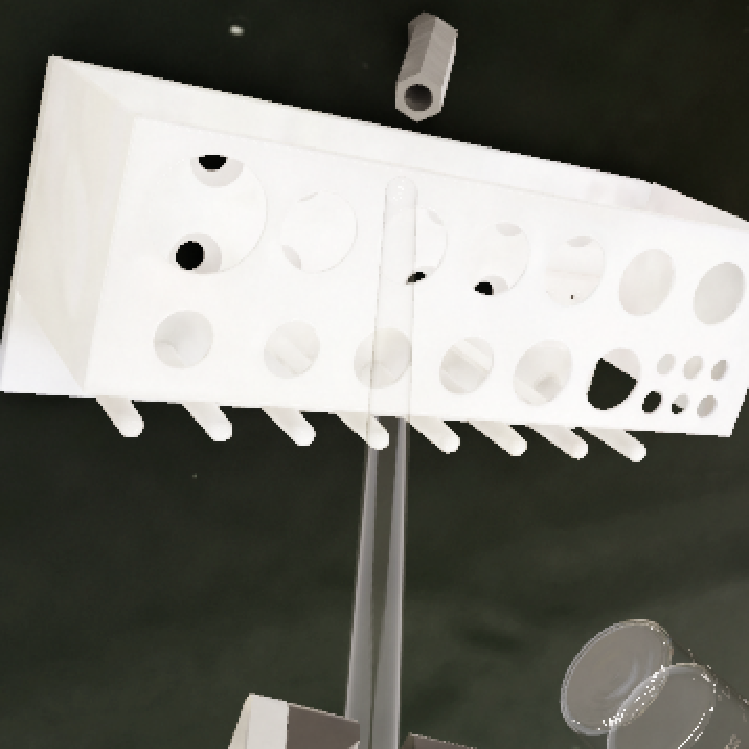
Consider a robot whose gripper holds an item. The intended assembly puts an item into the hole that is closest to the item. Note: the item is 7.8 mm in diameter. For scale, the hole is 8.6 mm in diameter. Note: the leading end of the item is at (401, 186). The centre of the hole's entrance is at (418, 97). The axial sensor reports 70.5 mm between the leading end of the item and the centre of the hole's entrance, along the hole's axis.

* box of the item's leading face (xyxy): [387, 173, 415, 199]
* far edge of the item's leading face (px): (398, 199)
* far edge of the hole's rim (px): (414, 110)
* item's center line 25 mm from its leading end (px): (399, 234)
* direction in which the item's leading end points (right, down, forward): [0.01, -0.58, 0.81]
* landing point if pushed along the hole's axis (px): (432, 78)
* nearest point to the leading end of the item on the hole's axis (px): (385, 208)
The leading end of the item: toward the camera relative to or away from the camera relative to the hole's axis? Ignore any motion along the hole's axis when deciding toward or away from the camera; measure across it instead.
toward
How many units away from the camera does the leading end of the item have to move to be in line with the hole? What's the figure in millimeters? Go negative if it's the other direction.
7.1
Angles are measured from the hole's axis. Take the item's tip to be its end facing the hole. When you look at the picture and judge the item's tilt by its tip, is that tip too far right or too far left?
The tip is too far left.
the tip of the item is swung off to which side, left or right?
left
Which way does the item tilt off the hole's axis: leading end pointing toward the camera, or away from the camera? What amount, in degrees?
away, 2°
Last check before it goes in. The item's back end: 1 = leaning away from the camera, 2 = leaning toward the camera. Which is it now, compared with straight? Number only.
2
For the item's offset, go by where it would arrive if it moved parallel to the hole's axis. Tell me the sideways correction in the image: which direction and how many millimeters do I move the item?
Left, 2.3 mm
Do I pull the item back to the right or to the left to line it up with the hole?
left
